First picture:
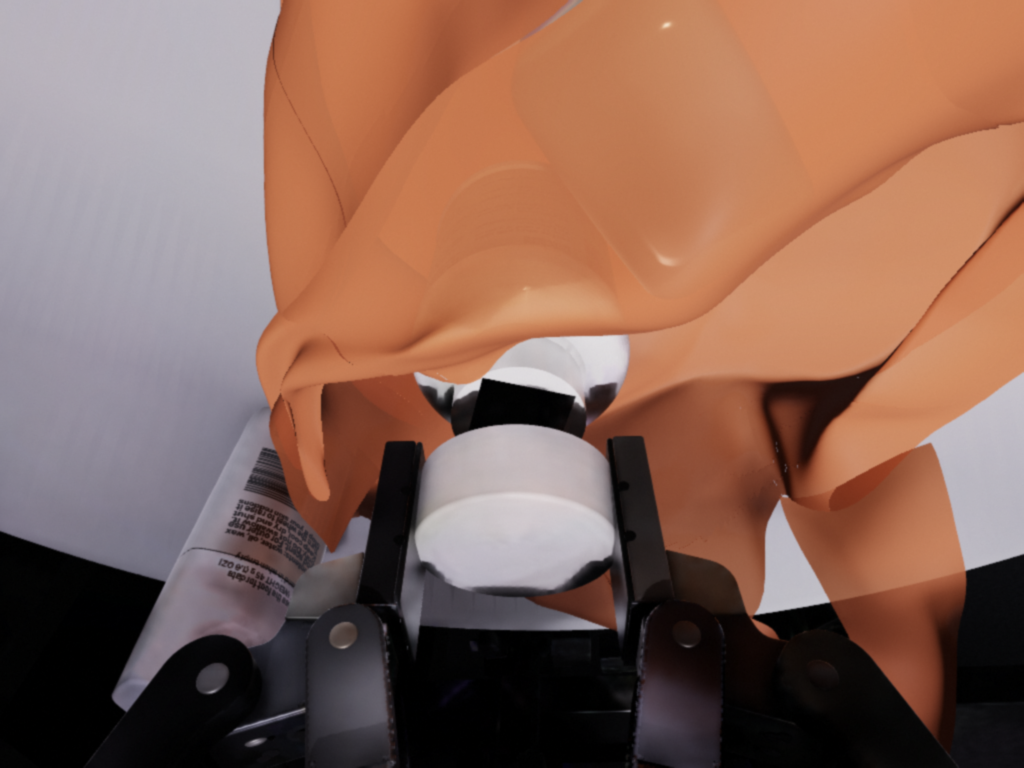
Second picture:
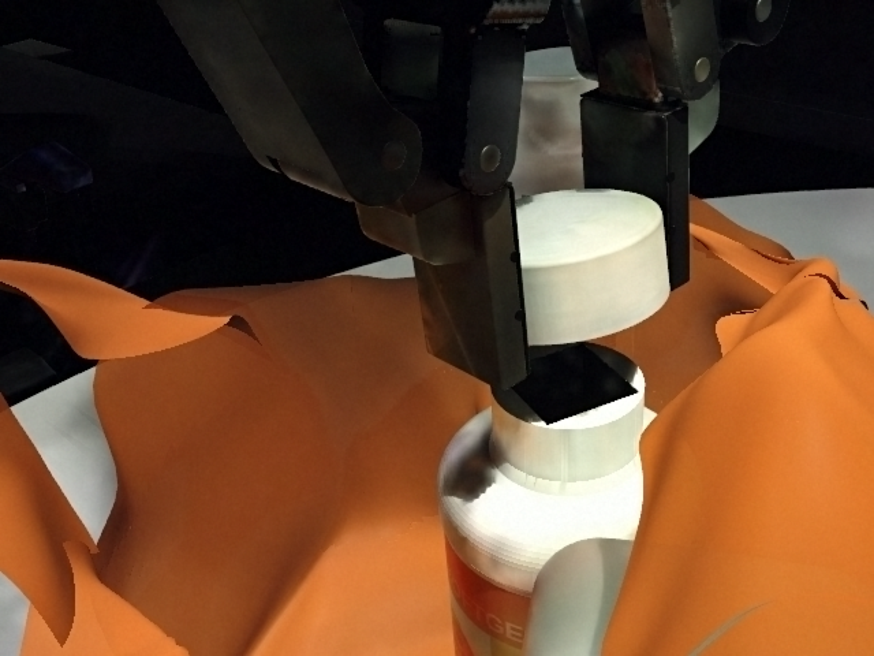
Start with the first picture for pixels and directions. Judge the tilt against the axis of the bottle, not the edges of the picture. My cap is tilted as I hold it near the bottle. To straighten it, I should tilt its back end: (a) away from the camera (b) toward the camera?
b
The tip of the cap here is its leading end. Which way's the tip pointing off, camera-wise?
Toward the camera.
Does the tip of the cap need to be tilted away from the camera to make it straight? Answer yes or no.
yes
